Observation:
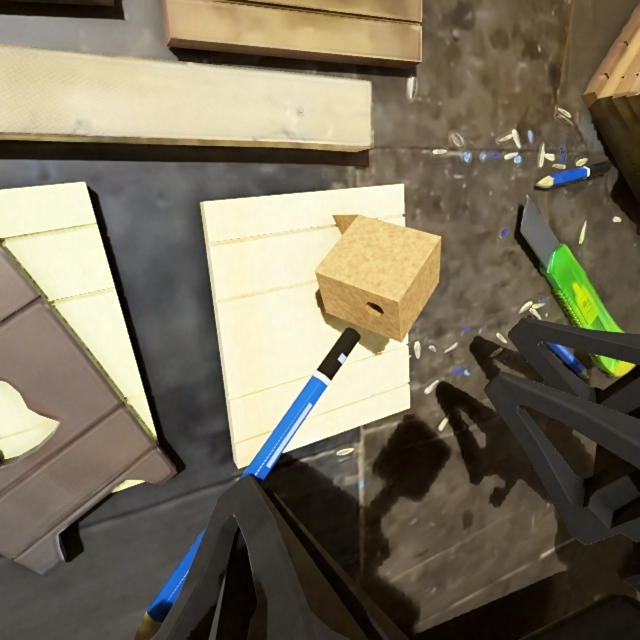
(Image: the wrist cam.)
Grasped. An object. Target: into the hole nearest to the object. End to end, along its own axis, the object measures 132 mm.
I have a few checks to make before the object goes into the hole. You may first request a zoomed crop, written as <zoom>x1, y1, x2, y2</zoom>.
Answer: <zoom>310, 290, 410, 390</zoom>
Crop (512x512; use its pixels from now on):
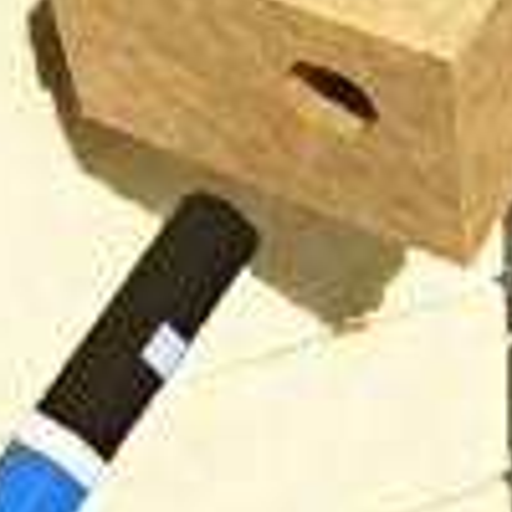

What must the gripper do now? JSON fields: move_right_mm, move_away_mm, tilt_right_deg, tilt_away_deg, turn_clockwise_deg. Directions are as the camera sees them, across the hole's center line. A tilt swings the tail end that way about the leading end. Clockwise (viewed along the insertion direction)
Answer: {"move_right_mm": 1.8, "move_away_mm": -3.3, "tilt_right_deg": 0, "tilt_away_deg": -7, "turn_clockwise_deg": 0}

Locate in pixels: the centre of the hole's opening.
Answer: (329, 99)

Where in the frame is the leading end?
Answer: (228, 208)

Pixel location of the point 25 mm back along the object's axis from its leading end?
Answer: (51, 463)

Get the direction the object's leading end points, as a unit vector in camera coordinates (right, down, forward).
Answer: [0.56, -0.77, 0.31]

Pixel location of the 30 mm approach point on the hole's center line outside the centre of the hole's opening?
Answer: (134, 387)

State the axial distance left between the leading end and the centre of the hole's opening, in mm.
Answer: 11.6 mm

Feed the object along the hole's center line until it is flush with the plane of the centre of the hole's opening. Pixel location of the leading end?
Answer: (299, 104)
